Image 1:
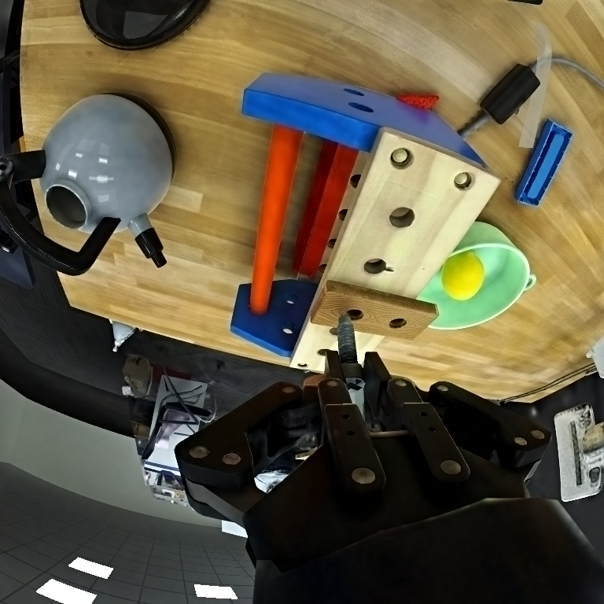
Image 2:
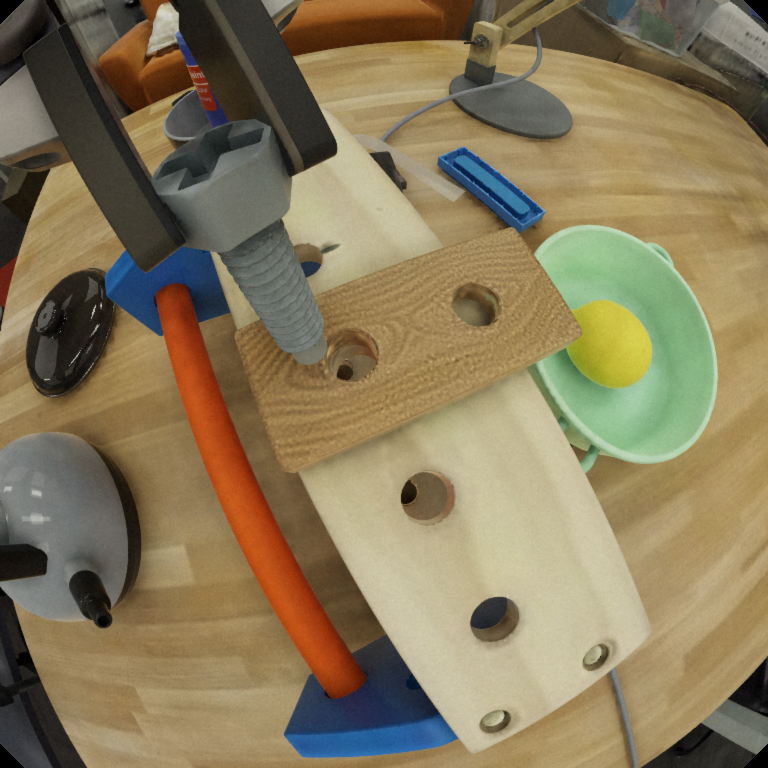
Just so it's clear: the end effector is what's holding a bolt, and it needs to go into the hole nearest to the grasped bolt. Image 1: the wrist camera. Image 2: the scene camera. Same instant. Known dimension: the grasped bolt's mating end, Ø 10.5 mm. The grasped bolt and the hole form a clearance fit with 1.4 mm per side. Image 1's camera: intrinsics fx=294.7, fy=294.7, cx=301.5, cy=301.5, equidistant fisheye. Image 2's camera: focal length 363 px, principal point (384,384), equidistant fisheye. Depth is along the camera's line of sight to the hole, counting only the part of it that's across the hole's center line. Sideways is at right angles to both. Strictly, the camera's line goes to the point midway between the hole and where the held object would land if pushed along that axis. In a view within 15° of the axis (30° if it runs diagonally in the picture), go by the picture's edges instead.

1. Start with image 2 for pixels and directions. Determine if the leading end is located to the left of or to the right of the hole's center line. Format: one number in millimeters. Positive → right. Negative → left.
-8.5
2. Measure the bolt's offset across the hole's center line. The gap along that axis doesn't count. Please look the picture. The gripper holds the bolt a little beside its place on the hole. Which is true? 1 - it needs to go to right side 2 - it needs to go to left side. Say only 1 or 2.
1
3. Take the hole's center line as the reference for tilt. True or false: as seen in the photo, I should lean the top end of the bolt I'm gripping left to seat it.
False
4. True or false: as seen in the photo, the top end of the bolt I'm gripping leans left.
True
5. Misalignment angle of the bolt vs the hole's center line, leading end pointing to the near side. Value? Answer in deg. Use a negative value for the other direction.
9.7
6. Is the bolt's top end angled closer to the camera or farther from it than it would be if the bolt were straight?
It's angled farther from the camera.
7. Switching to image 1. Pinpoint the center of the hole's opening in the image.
(353,315)
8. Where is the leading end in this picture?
(344,318)
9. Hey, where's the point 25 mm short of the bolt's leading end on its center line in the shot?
(347,348)
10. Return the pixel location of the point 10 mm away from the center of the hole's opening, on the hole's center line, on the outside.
(354,327)
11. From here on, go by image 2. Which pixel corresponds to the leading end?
(310,349)
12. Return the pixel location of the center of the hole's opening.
(350,354)
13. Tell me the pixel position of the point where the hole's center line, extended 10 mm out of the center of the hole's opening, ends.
(346,338)
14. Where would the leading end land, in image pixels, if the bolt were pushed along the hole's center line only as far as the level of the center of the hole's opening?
(315,358)
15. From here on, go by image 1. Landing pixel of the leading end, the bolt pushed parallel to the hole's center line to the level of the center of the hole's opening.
(344,311)
